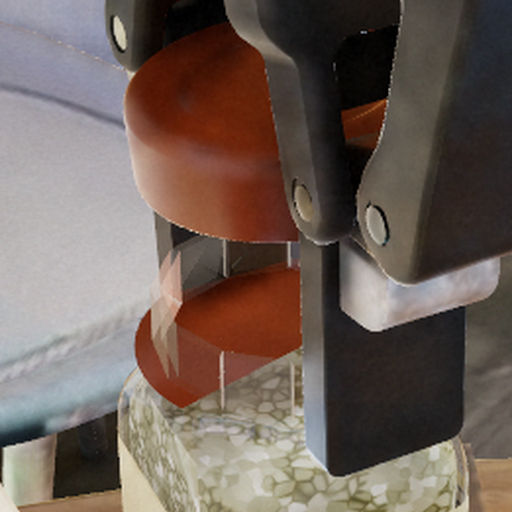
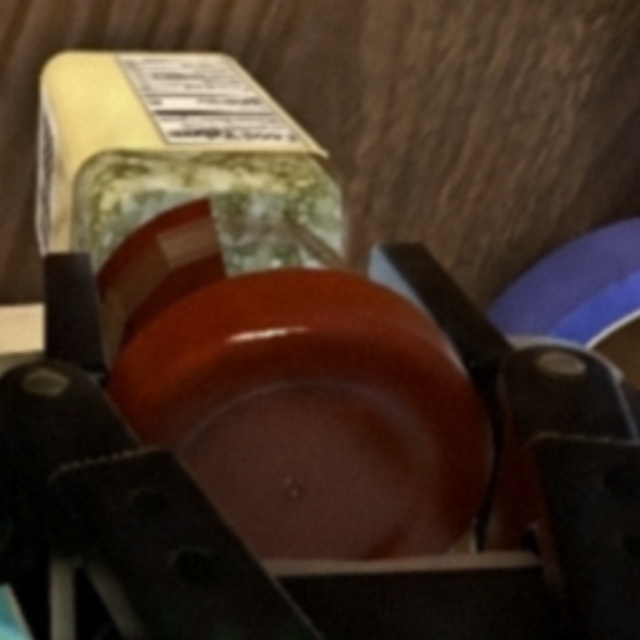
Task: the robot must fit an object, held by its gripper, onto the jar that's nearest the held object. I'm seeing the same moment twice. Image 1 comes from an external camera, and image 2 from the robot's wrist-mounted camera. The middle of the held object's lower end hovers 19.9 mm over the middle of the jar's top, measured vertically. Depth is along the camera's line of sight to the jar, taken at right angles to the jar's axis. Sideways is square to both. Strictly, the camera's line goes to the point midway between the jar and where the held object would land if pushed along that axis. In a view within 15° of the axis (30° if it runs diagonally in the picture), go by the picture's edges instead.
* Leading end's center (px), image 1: (299, 158)
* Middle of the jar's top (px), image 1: (290, 285)
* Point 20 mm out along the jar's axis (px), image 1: (289, 163)
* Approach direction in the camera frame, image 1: [-0.07, 0.82, 0.56]
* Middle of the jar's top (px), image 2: (242, 367)
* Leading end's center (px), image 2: (274, 429)
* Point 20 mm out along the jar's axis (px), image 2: (281, 443)
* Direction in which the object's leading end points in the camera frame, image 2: [-0.04, -0.51, 0.86]
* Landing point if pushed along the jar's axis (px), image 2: (237, 354)
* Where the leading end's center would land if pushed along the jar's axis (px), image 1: (299, 278)
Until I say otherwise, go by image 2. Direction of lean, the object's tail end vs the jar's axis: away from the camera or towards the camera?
Away
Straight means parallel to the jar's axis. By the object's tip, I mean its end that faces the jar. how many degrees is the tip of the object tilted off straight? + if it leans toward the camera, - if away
+3°
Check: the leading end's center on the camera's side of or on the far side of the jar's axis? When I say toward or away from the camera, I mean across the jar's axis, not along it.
Camera's side
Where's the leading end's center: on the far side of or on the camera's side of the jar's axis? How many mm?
Camera's side, 2.1 mm
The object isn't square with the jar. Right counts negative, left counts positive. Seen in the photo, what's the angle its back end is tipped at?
5°
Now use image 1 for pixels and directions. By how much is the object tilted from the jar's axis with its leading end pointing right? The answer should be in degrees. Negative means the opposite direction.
6
